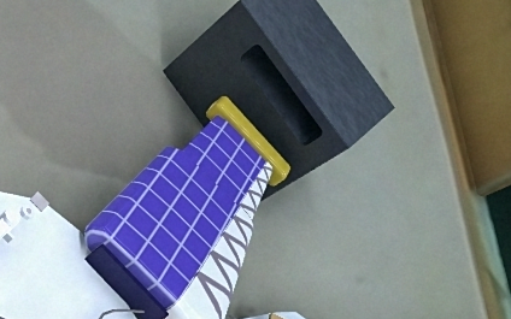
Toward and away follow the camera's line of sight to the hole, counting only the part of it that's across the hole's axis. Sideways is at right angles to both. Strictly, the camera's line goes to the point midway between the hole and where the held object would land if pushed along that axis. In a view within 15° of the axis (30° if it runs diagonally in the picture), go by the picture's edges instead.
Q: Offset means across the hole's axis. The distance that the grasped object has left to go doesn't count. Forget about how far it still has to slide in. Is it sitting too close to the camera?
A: No
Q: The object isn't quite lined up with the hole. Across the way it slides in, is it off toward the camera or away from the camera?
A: away
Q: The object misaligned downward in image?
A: Yes
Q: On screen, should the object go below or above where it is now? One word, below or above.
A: above
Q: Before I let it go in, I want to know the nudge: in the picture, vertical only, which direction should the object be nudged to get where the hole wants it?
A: Up
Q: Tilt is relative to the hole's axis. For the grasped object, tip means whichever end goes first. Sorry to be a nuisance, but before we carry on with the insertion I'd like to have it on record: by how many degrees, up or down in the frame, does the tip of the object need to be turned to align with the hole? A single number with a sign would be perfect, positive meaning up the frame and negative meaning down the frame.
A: -10°
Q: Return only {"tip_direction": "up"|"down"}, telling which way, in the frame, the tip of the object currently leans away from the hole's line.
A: {"tip_direction": "up"}
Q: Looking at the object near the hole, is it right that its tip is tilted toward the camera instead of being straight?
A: No
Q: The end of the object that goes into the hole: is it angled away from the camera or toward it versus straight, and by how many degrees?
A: Away from the camera, 12°
